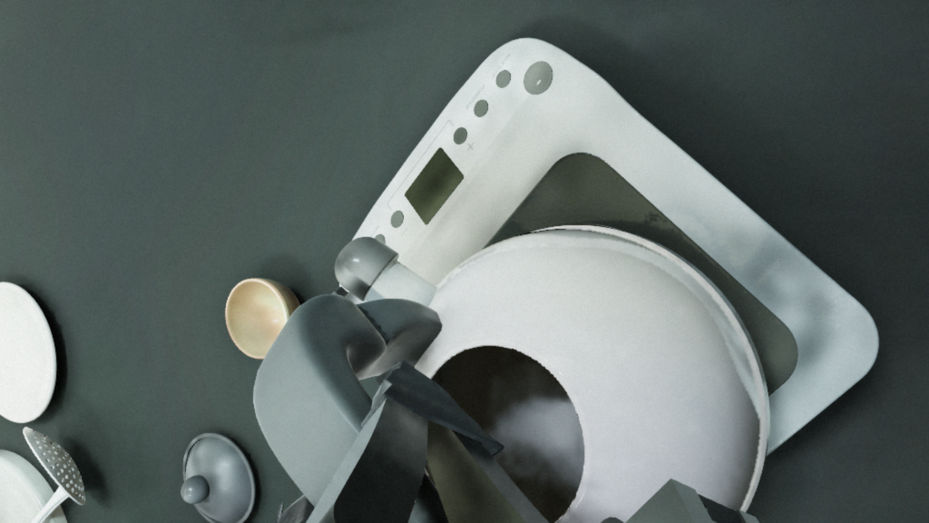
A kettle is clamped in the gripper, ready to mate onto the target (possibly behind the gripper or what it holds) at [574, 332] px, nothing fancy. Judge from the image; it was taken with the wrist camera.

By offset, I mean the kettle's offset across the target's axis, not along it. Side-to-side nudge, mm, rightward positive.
-8.9 mm
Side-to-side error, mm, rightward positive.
8.9 mm
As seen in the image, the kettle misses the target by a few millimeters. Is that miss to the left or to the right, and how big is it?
To the right, 8.9 mm
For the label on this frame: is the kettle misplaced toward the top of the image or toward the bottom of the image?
Bottom
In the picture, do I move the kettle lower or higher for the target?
Move it higher in the picture.
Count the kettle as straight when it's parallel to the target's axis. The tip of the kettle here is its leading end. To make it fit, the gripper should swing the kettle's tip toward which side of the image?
Left
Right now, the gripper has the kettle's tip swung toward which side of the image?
Right
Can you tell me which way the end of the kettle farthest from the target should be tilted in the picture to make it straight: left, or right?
Right
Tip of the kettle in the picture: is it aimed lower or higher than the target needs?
lower
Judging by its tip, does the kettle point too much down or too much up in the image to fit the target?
down
